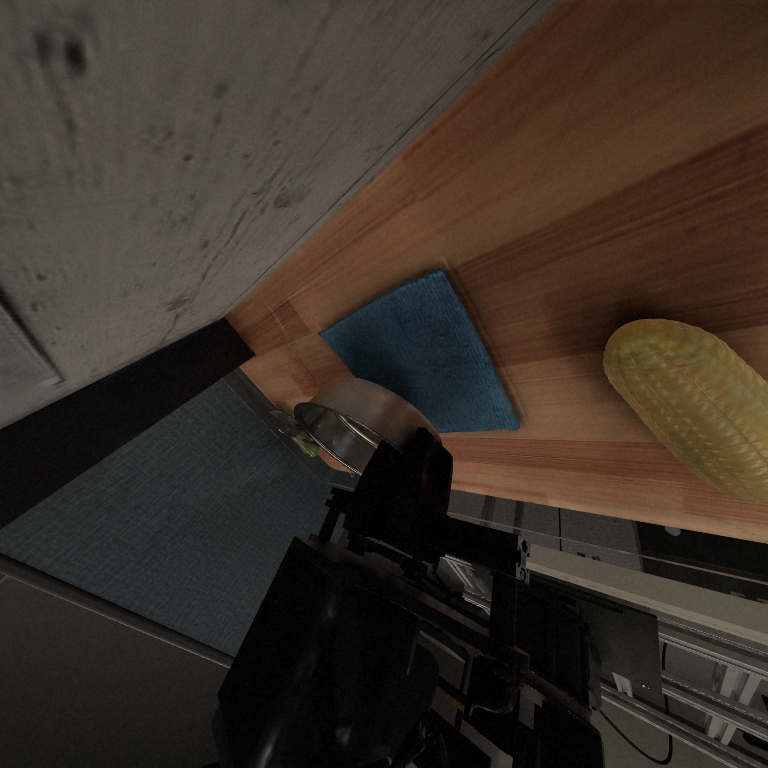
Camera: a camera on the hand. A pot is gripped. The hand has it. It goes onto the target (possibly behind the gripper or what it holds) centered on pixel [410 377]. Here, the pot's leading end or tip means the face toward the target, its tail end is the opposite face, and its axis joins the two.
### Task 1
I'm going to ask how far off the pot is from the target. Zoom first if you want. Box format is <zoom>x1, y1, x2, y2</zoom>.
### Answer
<zoom>220, 170, 630, 580</zoom>
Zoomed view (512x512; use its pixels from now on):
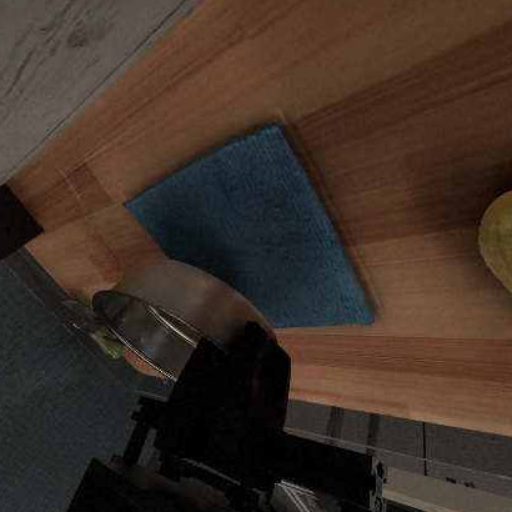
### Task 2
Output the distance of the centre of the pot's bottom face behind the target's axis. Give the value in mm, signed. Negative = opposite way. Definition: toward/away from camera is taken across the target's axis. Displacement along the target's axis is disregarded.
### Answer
22.4
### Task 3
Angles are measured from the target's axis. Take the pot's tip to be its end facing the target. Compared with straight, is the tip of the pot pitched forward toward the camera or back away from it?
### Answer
The tip is pitched forward toward the camera.
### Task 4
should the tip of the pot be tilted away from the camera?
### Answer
yes
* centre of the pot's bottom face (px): (202, 314)
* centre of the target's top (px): (237, 258)
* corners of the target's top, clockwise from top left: (122, 203), (272, 109), (377, 325), (220, 333)
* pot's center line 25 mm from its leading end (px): (178, 352)
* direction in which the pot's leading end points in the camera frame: [0.49, -0.70, 0.52]
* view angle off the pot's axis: 66°
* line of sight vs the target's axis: 45°
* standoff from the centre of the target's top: 28.5 mm
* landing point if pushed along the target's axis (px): (224, 280)
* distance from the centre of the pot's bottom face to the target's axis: 22.4 mm
